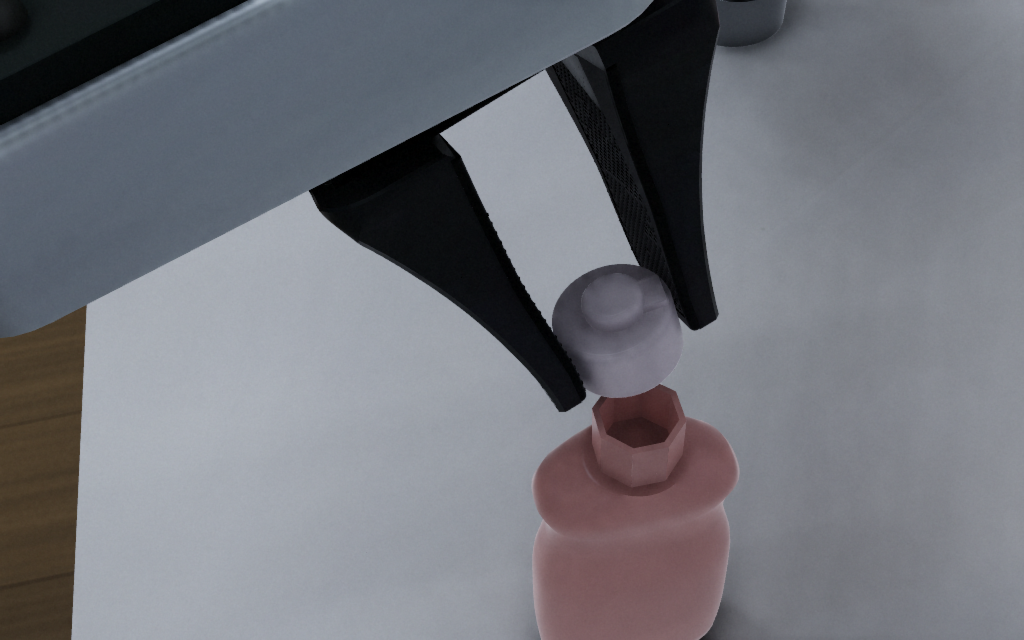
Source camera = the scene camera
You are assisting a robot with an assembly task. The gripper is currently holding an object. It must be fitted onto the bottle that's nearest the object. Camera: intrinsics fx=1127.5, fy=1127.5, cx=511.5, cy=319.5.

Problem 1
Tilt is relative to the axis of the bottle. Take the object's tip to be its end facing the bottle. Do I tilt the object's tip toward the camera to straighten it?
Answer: Yes.
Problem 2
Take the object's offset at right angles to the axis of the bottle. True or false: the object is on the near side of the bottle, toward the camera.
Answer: False
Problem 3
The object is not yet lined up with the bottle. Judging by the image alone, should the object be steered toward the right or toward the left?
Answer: Toward the right
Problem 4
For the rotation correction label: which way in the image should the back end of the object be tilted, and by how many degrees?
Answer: Right, 13°
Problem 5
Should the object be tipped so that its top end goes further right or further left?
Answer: right
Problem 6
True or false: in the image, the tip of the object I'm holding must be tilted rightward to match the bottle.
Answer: False
